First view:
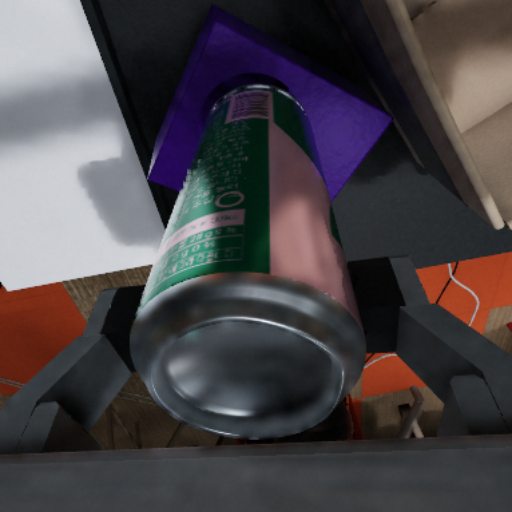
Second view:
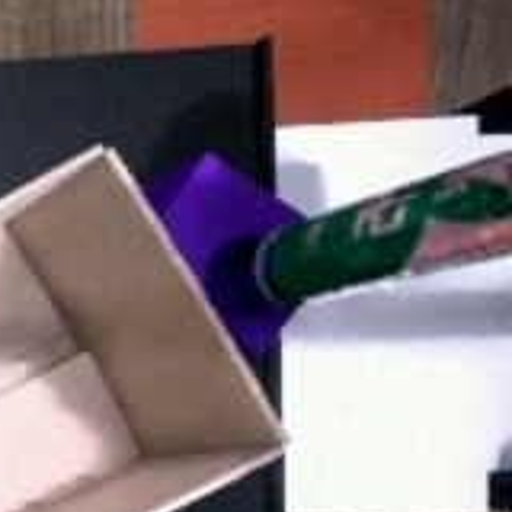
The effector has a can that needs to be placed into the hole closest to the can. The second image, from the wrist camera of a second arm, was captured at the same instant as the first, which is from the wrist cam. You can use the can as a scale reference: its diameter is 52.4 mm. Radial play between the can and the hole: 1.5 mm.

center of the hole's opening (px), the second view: [248, 277]
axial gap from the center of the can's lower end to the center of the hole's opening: 23.6 mm
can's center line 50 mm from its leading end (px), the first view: [254, 188]
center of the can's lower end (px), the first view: [257, 137]
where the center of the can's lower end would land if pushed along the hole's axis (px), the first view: [252, 119]
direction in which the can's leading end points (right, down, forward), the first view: [0.06, -0.57, 0.82]
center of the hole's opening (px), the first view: [250, 126]

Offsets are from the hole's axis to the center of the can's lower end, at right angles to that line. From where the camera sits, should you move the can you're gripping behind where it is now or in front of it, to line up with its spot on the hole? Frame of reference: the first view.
Behind

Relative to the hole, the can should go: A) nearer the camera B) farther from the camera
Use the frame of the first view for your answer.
B
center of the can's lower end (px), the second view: [289, 267]

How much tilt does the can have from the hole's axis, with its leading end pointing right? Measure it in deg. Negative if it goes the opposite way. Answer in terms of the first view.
7

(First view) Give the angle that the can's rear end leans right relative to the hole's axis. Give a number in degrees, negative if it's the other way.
-7
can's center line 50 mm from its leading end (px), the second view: [410, 232]
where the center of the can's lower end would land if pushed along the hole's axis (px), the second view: [246, 282]
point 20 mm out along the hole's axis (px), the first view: [254, 141]

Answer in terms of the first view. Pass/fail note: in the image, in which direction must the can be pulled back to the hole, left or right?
Left

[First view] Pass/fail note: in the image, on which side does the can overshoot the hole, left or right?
Right

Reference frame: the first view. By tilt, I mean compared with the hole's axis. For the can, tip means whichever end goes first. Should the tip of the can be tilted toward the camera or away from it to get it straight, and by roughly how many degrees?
Toward the camera, 3°
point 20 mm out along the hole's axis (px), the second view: [284, 264]

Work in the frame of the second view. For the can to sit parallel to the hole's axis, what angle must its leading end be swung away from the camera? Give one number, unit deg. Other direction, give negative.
7
